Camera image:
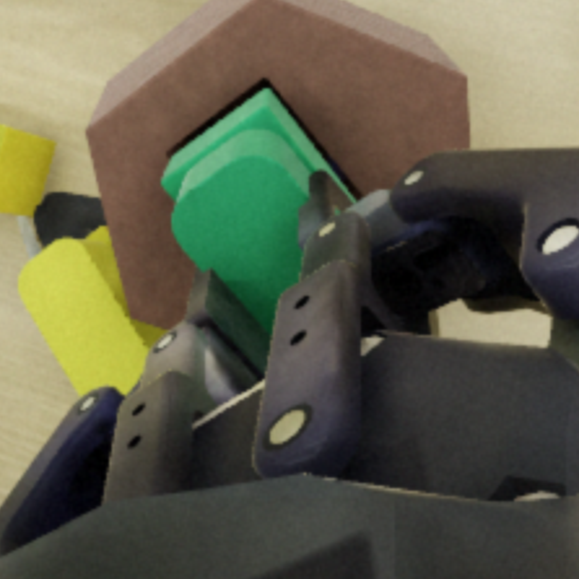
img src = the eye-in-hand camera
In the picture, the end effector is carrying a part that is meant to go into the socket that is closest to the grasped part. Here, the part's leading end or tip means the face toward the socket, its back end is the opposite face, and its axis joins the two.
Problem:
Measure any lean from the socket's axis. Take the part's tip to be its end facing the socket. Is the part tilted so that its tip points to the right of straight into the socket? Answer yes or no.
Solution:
yes
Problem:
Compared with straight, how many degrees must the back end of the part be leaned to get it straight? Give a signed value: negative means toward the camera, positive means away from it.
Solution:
+5°
